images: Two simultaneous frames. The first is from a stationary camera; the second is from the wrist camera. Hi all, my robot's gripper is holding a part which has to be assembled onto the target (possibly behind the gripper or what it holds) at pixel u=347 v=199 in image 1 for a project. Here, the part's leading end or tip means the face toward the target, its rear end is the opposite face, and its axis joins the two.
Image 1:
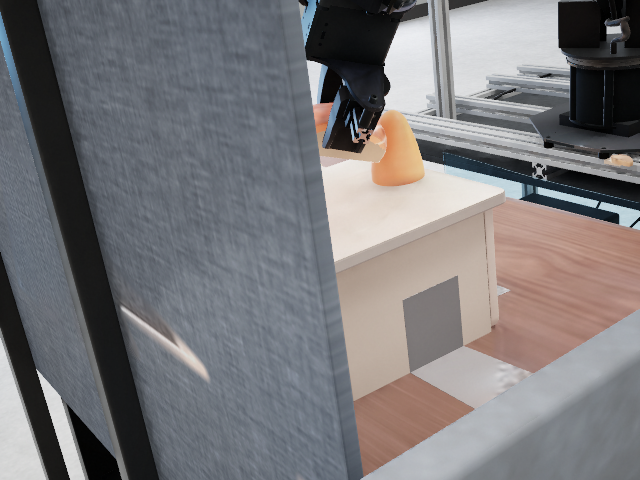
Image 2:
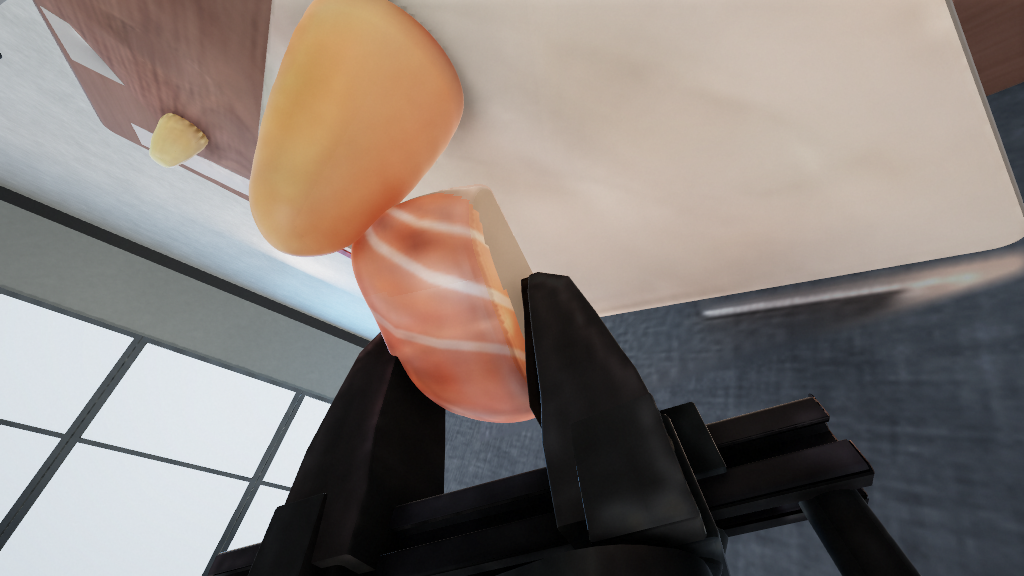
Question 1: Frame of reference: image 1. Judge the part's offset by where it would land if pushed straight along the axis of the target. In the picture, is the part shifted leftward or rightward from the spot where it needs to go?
It's shifted leftward.

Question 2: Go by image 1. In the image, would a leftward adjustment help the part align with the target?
No

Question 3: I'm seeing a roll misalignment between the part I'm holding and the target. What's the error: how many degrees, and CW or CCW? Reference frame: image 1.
23.9° CW

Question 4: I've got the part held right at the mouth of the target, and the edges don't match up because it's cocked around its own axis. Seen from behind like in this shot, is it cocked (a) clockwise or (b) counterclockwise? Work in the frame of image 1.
a

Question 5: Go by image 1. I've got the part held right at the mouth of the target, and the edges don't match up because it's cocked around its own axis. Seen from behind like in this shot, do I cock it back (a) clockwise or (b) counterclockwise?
b

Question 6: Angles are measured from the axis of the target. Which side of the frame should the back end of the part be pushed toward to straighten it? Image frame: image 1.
Left

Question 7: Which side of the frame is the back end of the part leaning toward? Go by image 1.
Right

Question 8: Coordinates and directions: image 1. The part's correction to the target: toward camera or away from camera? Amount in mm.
Toward camera, 11.1 mm.

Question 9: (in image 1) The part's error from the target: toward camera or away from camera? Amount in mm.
Away from camera, 11.1 mm.

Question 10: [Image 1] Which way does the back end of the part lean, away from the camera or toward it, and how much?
Toward the camera, 14.2 degrees.

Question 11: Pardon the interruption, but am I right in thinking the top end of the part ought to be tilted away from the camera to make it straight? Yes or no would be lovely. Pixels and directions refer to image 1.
Yes

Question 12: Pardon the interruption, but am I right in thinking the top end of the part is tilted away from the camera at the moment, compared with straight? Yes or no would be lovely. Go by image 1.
No
